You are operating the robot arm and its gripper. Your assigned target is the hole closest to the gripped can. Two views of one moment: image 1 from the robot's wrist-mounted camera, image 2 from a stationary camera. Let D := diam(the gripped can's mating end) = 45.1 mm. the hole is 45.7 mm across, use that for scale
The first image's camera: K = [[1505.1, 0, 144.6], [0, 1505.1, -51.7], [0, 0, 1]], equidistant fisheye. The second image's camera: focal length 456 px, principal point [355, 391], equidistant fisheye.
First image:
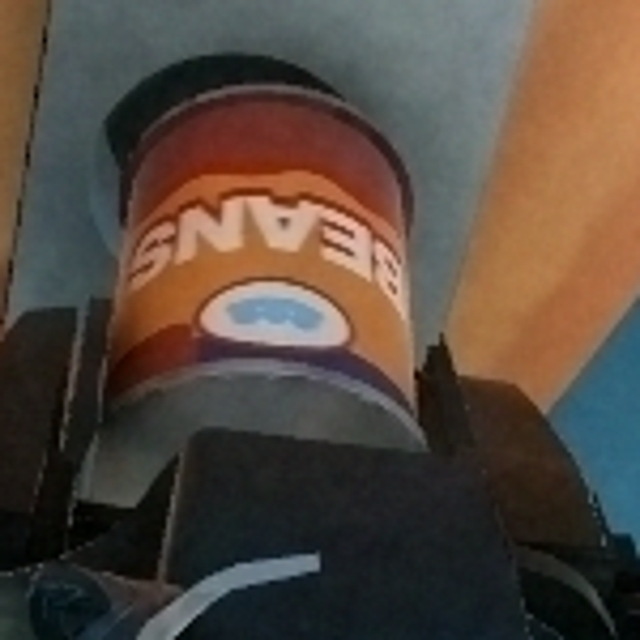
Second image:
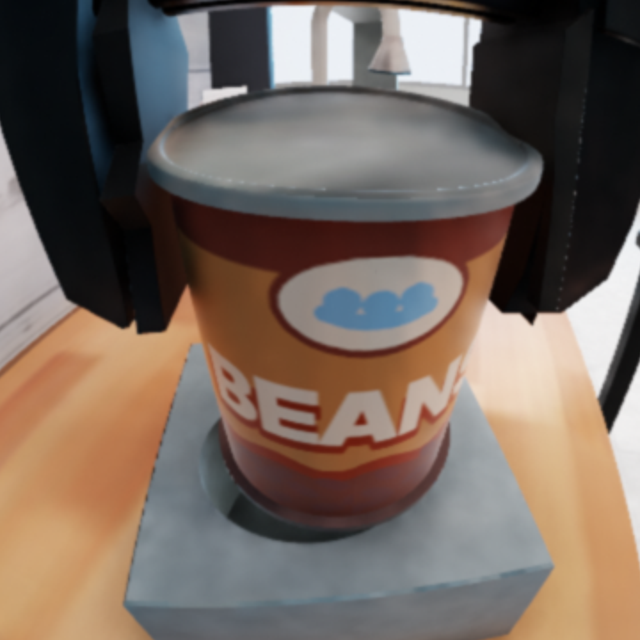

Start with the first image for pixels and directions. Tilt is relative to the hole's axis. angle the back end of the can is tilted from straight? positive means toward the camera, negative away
-12°
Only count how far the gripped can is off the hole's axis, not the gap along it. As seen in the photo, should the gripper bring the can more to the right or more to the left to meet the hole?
It should bring it more to the left.
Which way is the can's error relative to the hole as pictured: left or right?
Right
